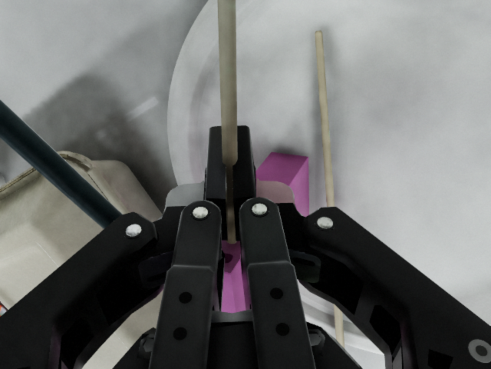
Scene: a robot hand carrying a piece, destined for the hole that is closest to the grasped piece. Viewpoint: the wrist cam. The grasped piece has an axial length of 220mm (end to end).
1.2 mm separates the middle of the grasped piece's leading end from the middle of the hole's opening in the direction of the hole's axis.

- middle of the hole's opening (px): (225, 258)
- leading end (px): (231, 239)
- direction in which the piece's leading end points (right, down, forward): [-0.01, 0.72, 0.69]
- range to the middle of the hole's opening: 17.1 cm
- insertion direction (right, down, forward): [0.08, 0.85, 0.52]
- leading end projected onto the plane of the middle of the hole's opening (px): (231, 242)
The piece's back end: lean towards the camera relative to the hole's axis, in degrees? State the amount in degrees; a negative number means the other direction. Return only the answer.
12.8
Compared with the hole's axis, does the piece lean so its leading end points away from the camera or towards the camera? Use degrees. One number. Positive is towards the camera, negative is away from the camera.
-12.8
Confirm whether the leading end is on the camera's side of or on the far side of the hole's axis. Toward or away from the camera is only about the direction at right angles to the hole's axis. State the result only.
far side
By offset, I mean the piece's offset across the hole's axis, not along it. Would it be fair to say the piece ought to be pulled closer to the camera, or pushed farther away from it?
pulled
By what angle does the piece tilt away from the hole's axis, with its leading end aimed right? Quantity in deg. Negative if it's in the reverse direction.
-3.7
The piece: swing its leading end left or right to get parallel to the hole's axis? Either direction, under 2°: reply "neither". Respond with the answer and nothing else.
right
